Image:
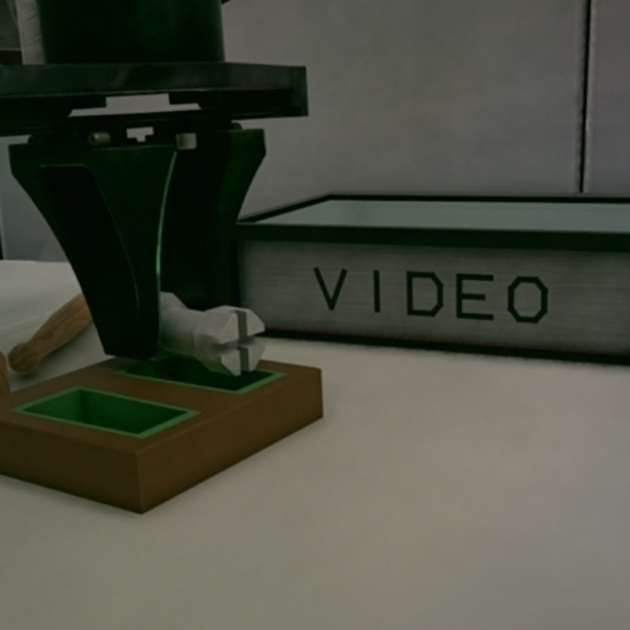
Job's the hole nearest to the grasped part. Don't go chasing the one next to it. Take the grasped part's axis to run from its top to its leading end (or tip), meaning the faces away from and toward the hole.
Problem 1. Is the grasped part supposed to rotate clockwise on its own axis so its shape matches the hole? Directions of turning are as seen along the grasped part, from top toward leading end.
no

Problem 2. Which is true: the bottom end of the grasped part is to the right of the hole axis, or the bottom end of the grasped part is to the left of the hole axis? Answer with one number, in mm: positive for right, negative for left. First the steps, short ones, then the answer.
Leading end at (197, 365), hole at (200, 372)
Gap along the axis ≈ 0.4 mm
Pushed straight in, it lands at (197, 366)
Its miss has a component of 1.9 px left
Scale that way ≈ 3.04 px/mm
Offset = 1.9 / 3.04 = 0.6 mm
=> -0.6

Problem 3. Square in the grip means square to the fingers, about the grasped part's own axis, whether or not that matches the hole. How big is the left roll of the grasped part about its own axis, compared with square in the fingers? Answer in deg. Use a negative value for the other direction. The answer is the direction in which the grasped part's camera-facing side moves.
7

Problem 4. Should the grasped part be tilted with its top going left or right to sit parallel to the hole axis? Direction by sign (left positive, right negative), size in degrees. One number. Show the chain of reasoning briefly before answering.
Leading end at (197, 365)
20 mm back along its center line: (193, 307)
If it were straight, that would be at (193, 307)
The difference has a component of 0.2 px right
At about 3.06 px/mm, that's 0.2 / 3.06 = 0.1 mm
Its top leans asin(0.1 / 20) = 0° that way
=> 0

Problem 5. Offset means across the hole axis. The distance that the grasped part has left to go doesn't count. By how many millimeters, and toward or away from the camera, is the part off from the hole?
7.5 mm away from the camera.
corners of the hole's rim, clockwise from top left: (124, 372), (171, 355), (277, 372), (233, 392)
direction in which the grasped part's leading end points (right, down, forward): [0.04, 0.97, 0.25]
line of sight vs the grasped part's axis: 74°
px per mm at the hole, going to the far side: 0.8
